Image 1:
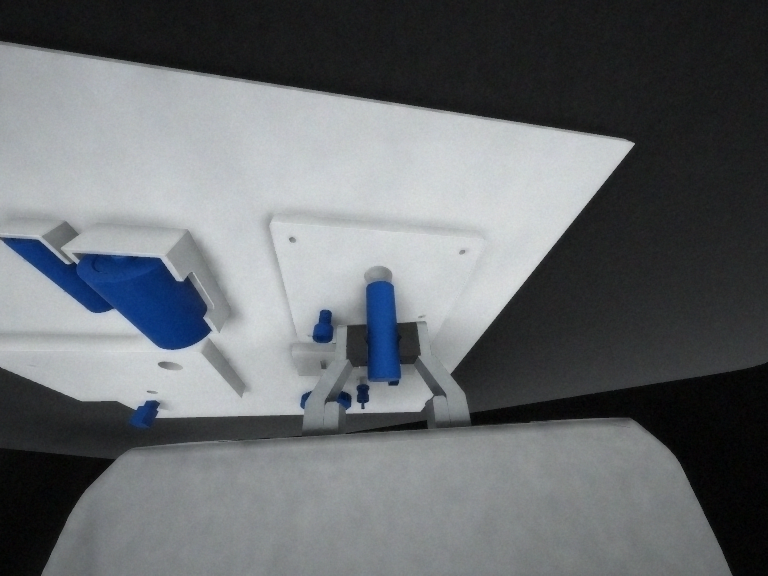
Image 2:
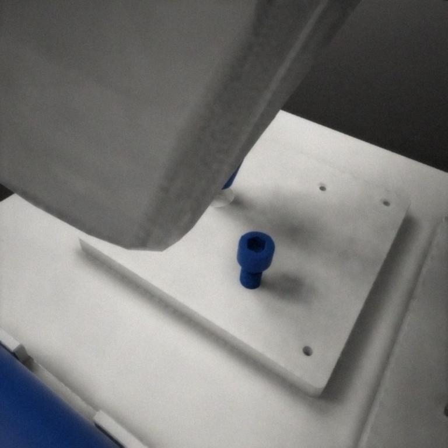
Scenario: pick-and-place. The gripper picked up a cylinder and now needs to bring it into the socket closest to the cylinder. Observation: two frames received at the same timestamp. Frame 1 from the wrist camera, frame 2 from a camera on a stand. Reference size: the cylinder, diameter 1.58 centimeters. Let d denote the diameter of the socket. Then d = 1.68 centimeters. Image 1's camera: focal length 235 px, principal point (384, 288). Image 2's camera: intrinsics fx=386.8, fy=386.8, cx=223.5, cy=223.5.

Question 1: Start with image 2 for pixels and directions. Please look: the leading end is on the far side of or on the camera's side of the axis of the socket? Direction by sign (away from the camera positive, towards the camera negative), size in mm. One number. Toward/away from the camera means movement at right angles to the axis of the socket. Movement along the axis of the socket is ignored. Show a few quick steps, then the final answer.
Image 2: leading end at (216, 176), socket at (215, 194)
Image 1: leading end at (379, 287), socket at (378, 276)
Let g be the gap along the axis, d the offset away from image 2's camera, and s the offset to the right in image 2
s ≈ -0.6 mm
In image 2 it looks 7.8 mm out along the axis: 0.75 g + 0.66 d = 7.8
In image 1 it looks 0.6 mm across the axis (right is positive): 0.92 d + 0.38 s = 0.6
Solving: g = 9.6 mm, d = 0.9 mm
=> 0.9
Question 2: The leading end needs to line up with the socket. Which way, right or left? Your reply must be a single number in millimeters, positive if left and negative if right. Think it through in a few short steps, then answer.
Leading end at (216, 176), socket at (215, 194)
Gap along the axis ≈ 9.7 mm
Pushed straight in, it lands at (214, 193)
Its miss has a component of 1.2 px left
Scale that way ≈ 2.16 px/mm
Offset = 1.2 / 2.16 = 0.6 mm
=> -0.6
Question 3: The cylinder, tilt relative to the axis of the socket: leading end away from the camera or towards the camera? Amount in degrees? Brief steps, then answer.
Leading end at (216, 176)
10 mm back along its center line: (222, 161)
If it were straight, that would be at (217, 158)
The difference has a component of 1.5 px towards the camera
At about 1.41 px/mm, that's 1.5 / 1.41 = 1.1 mm
Its back end leans asin(1.1 / 10) = 6° that way, so its leading end points away from the camera
=> Away, 6°
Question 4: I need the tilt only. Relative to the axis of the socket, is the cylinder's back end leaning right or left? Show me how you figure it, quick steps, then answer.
Leading end at (216, 176)
10 mm back along its center line: (222, 161)
If it were straight, that would be at (217, 158)
The difference has a component of 5.5 px right
At about 2.34 px/mm, that's 5.5 / 2.34 = 2.4 mm
Its back end leans asin(2.4 / 10) = 14° that way, so its leading end points left
=> Right
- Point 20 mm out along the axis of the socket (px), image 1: (379, 302)
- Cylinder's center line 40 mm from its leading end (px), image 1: (383, 360)
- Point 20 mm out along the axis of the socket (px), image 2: (218, 159)
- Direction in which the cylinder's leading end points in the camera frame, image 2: [-0.30, 0.58, 0.76]
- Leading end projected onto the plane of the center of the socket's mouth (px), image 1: (379, 275)
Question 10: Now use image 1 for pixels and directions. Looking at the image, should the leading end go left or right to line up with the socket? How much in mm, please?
Left, 0.6 mm
